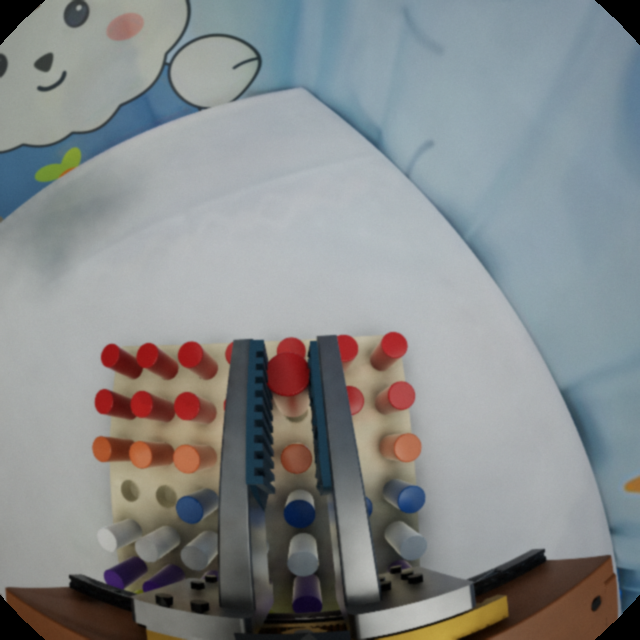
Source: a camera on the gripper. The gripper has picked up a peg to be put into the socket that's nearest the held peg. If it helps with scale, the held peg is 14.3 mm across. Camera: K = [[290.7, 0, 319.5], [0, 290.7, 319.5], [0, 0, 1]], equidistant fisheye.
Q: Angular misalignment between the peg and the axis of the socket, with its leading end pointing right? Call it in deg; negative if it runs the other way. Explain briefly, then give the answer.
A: Leading end at [293, 401]
30 mm back along its center line: [289, 382]
If it were straight, that would be at [289, 389]
The difference has a component of 0.4 px left
At about 2.97 px/mm, that's 0.4 / 2.97 = 0.1 mm
Its top leans asin(0.1 / 30) = 0° that way
Answer: 0
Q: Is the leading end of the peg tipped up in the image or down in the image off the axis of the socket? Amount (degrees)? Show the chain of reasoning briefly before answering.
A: Leading end at [293, 401]
30 mm back along its center line: [289, 382]
If it were straight, that would be at [289, 389]
The difference has a component of 7.3 px up in the image
At about 2.9 px/mm, that's 7.3 / 2.9 = 2.5 mm
Its top leans asin(2.5 / 30) = 5° that way, so its leading end points down in the image
Answer: Down, 5°
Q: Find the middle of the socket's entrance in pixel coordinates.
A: [295, 410]
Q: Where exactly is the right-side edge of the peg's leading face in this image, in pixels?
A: [309, 401]
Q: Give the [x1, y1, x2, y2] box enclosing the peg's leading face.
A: [276, 385, 309, 417]
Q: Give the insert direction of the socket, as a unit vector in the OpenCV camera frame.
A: [-0.05, 0.40, 0.92]
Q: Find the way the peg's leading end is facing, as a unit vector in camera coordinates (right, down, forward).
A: [-0.05, 0.47, 0.88]
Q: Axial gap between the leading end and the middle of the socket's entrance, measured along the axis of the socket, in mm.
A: Hard to tell when looking along the axis: roughly 26 to 44 mm. A look from the side would settle it.
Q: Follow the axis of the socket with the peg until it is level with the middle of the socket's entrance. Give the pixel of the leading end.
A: [295, 410]
